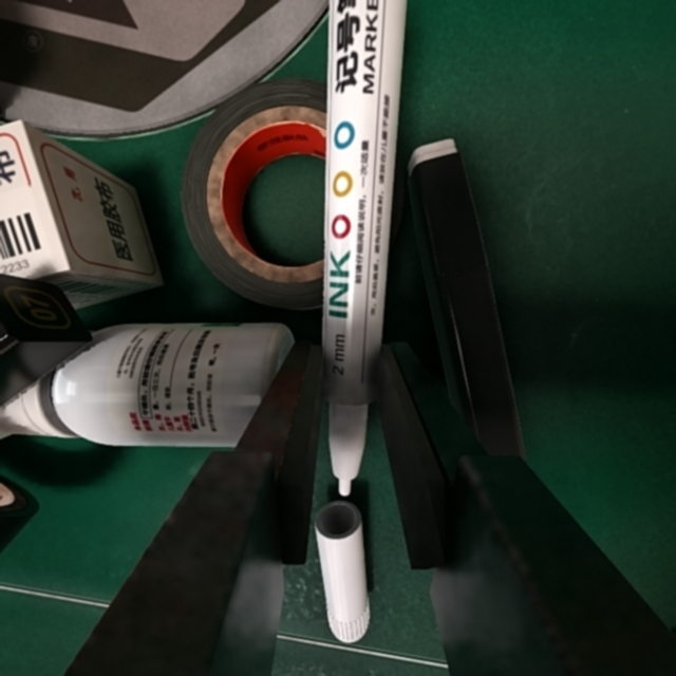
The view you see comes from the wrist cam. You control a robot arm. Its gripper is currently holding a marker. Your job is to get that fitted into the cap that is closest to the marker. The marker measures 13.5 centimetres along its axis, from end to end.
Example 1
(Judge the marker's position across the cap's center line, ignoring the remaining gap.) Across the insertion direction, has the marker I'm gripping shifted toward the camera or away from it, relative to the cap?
It has shifted toward the camera.
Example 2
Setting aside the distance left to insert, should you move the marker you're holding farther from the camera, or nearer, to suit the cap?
Farther
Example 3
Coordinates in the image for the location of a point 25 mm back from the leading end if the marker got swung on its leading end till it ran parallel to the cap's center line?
(336, 417)
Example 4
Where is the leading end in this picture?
(344, 494)
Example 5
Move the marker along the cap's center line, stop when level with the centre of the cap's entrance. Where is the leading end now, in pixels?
(348, 528)
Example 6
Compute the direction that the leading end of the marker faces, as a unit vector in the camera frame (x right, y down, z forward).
[-0.03, 0.97, 0.25]
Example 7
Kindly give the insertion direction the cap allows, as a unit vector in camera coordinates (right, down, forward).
[0.09, 0.97, 0.22]
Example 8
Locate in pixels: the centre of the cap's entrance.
(338, 518)
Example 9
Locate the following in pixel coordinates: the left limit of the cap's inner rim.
(320, 520)
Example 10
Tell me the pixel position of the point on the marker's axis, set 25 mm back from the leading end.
(348, 418)
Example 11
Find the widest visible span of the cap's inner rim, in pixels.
36
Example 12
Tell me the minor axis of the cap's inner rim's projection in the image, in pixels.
29
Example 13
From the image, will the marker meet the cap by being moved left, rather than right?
Yes
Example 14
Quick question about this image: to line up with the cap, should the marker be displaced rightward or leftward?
It should be displaced leftward.
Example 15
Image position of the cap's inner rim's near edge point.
(339, 534)
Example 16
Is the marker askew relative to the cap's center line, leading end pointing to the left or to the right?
left
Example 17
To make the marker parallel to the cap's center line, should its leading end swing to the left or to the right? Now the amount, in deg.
7° right
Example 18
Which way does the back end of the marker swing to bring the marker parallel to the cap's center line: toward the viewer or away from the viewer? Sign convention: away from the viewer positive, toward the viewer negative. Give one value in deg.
+2
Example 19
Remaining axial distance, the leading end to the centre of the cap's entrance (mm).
12.0 mm
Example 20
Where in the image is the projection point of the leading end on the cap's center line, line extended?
(334, 485)
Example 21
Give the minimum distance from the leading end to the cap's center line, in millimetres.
4.9
